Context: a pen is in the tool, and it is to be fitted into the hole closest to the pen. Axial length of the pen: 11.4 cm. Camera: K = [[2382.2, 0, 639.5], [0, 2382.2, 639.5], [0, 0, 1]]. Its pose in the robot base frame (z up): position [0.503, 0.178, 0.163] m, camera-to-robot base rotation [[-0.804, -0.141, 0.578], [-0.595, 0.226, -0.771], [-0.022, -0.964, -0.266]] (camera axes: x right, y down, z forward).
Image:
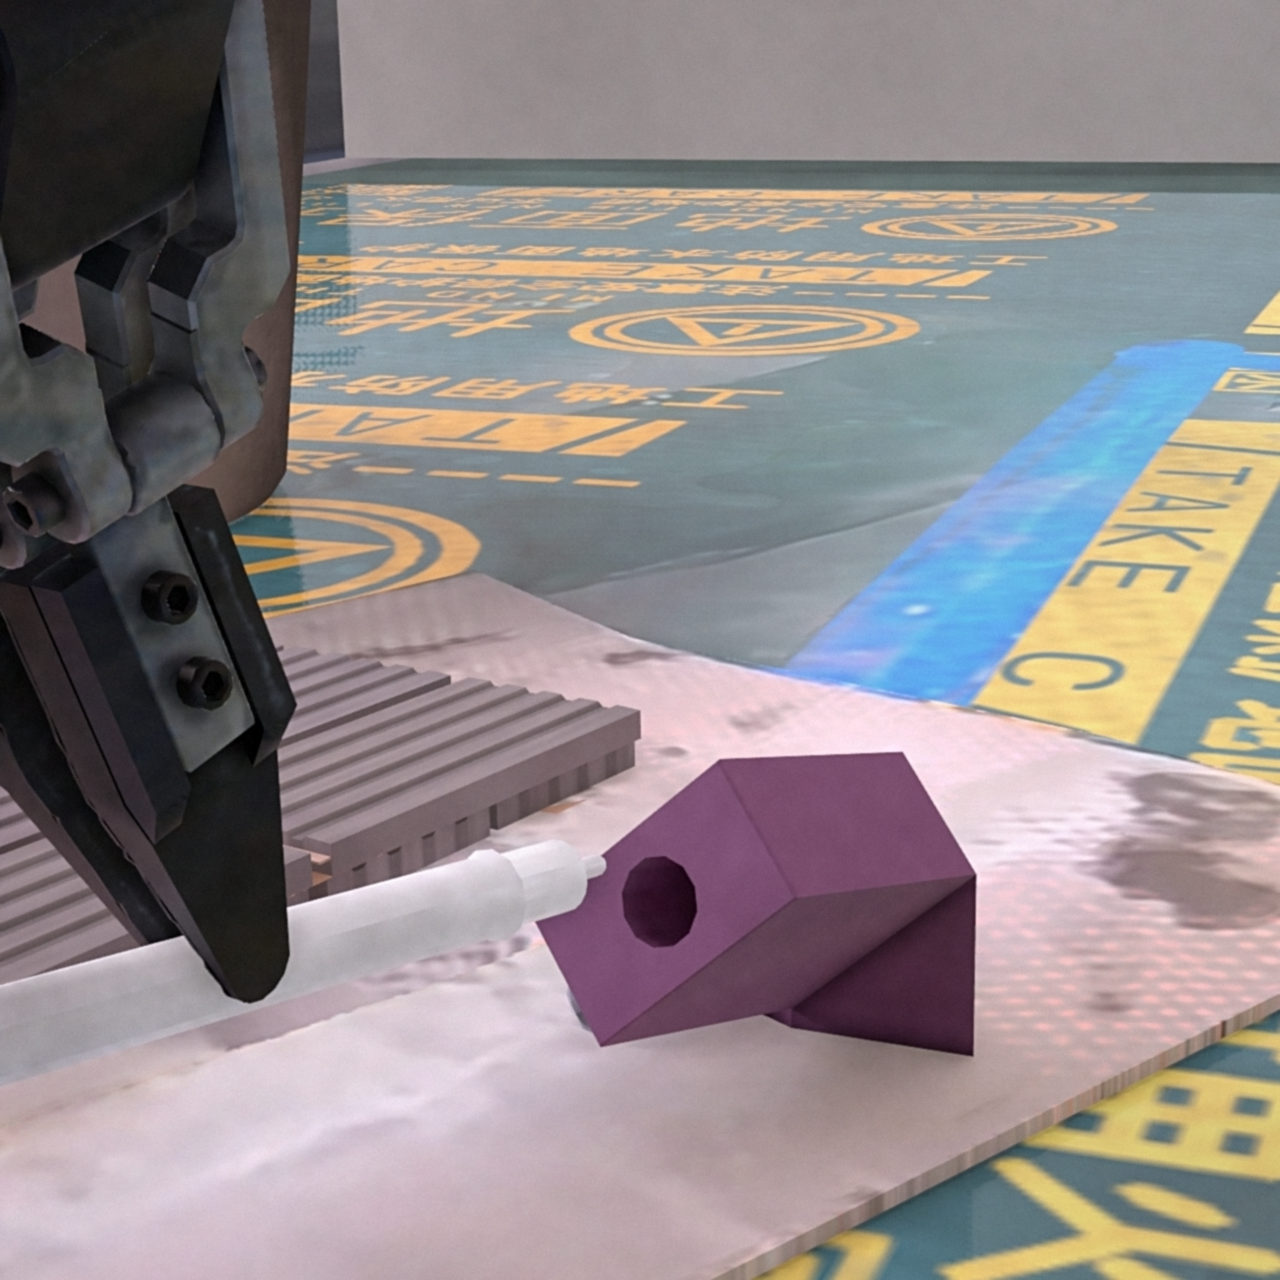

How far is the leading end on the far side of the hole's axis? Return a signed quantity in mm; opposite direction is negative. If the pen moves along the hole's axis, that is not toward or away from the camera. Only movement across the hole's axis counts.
-2

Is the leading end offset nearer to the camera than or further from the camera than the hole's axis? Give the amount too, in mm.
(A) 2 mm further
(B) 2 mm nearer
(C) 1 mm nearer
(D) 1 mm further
B

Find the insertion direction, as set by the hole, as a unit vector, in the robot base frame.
[0.00, -0.97, -0.25]

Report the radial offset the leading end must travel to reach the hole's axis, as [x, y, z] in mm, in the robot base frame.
[0.0, 1.5, -6.0]

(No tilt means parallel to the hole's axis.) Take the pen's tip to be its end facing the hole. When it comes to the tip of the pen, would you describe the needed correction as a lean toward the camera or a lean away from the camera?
Away

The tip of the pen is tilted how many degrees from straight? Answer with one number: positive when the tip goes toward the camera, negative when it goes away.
+6°

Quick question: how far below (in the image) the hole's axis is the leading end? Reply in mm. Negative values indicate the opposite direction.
-6

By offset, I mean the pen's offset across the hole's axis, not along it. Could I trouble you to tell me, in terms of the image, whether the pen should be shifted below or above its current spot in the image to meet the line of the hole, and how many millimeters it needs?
Below, 6 mm

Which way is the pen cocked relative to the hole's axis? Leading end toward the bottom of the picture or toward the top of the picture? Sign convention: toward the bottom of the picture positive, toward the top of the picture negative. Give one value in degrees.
-7

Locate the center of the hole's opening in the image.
(659, 901)

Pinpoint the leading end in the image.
(602, 863)

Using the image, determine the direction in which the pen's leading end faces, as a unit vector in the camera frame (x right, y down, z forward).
[0.65, -0.12, 0.75]

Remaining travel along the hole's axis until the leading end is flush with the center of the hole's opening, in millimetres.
14 mm

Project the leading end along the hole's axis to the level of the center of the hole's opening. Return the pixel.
(664, 857)
